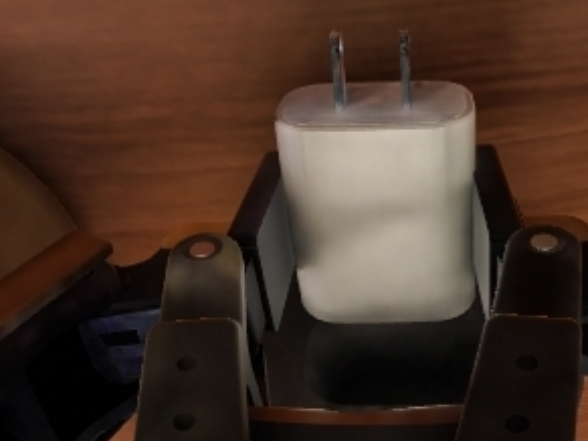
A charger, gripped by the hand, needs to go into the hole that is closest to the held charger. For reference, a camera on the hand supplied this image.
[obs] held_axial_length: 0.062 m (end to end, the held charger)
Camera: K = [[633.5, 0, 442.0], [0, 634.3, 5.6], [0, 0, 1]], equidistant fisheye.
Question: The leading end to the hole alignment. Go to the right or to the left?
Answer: Right

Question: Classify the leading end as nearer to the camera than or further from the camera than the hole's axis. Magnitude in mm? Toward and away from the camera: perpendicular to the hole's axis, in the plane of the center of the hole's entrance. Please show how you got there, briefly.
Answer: Leading end at x=388, y=290, hole at x=404, y=353
Gap along the axis ≈ 3.6 mm
Pushed straight in, it lands at x=389, y=300
Its miss has a component of 54.5 px further from the camera
Scale that way ≈ 3.36 px/mm
Offset = 54.5 / 3.36 = 16.2 mm
Answer: Further, 16.2 mm

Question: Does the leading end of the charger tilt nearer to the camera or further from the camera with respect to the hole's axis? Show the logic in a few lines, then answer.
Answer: Leading end at x=388, y=290
50 mm back along its center line: x=373, y=87
If it were straight, that would be at x=372, y=103
The difference has a component of 18.1 px further from the camera
At about 2.62 px/mm, that's 18.1 / 2.62 = 6.9 mm
Its tail end leans asin(6.9 / 50) = 8° that way, so its leading end points nearer to the camera
Answer: Nearer
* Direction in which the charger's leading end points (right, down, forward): [0.02, 0.97, 0.24]
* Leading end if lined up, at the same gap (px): x=403, y=344
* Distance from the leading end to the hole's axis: 16.3 mm
